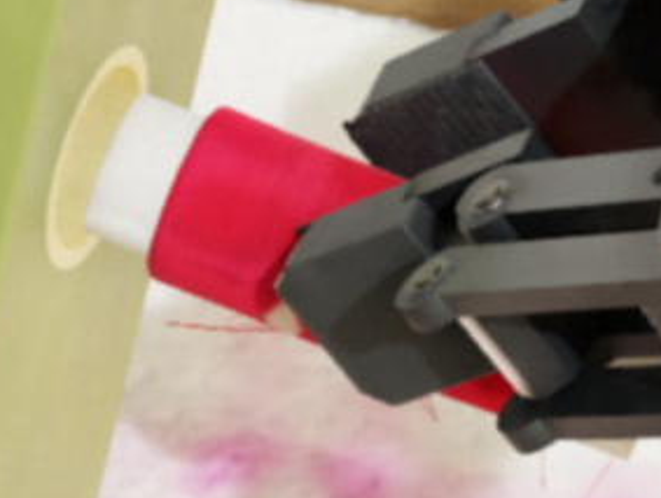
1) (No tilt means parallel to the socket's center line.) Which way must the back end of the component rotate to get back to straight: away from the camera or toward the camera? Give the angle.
Toward the camera, 10°

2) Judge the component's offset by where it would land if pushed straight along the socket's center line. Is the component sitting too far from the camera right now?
No

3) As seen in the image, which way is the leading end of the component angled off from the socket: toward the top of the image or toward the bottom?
top

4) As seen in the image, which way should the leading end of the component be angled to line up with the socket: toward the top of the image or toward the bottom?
bottom

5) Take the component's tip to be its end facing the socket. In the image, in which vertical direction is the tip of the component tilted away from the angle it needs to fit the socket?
Up
